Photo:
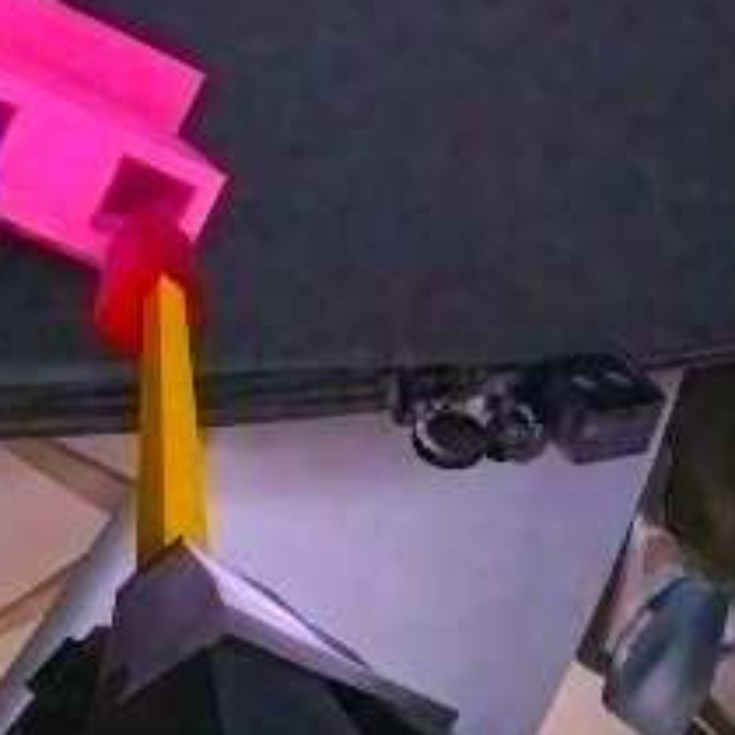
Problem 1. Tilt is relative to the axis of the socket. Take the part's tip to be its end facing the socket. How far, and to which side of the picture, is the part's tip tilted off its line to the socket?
10° to the right
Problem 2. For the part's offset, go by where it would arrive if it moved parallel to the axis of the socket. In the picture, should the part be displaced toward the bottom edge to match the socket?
No
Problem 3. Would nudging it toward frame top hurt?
No
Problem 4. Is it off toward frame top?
No
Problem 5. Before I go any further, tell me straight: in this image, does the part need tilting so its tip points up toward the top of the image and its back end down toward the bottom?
Yes
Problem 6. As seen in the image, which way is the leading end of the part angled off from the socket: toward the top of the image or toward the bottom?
bottom
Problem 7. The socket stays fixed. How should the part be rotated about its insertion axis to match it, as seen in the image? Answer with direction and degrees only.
counterclockwise 11 degrees
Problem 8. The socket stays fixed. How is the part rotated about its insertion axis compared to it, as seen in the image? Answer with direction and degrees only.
clockwise 11 degrees
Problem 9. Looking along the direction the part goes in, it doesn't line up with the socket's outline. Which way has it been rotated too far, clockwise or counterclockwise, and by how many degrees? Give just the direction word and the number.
clockwise 11
